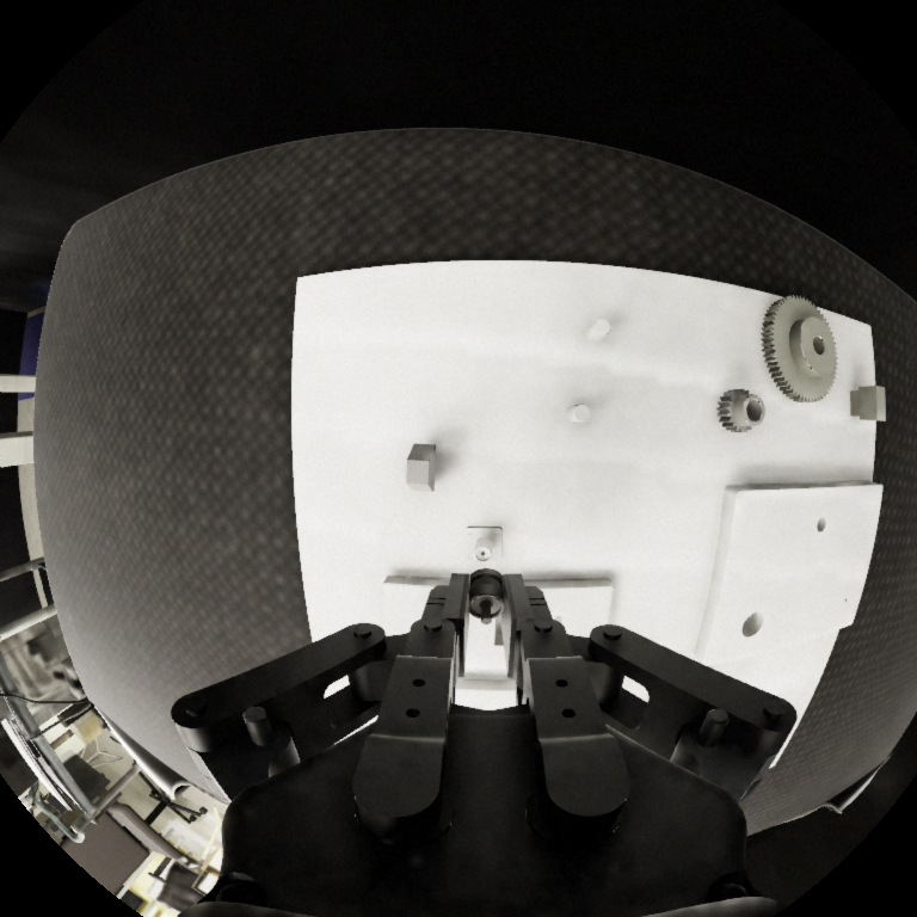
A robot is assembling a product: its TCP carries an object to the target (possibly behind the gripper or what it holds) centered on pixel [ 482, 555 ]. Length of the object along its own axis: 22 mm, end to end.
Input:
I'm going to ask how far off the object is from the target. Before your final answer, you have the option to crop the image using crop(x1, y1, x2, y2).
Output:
crop(430, 520, 550, 640)
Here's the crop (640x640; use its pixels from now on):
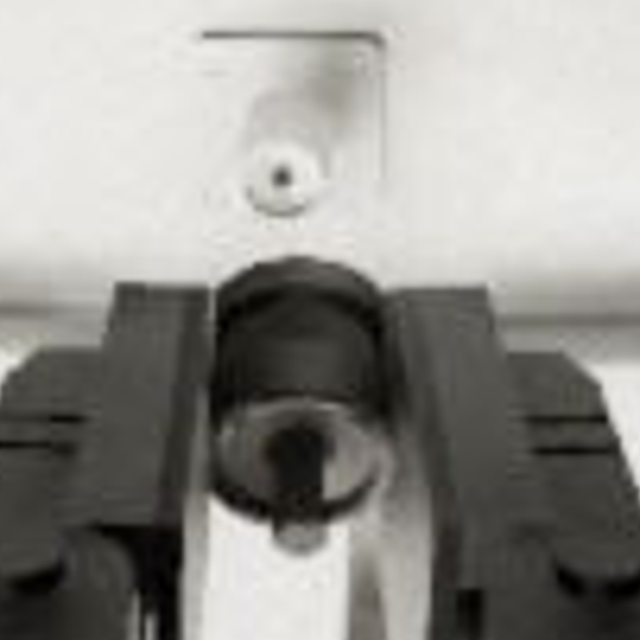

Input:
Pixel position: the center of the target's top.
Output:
(281, 186)

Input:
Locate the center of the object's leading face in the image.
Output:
(297, 329)

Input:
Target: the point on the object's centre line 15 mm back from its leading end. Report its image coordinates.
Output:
(298, 468)

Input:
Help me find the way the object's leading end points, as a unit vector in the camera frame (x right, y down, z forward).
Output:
[0.05, -0.36, 0.93]

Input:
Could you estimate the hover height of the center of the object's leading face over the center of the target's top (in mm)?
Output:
24

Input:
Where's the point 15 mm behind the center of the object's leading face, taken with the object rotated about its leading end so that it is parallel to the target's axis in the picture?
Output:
(292, 419)

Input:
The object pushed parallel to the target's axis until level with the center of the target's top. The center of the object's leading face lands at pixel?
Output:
(303, 215)

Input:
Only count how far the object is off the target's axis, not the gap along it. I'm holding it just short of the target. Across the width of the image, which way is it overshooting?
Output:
To the right.

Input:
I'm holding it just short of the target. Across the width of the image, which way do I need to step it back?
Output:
To the left.

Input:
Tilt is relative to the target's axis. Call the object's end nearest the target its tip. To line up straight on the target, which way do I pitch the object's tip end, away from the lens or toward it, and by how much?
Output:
Away from the lens, 16°

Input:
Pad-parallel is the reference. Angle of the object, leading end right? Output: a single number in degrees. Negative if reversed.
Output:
0

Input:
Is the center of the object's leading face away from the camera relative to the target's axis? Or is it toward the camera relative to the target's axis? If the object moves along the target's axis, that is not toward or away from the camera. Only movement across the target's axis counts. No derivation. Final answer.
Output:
away

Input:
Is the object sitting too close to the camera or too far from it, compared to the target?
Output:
Too far
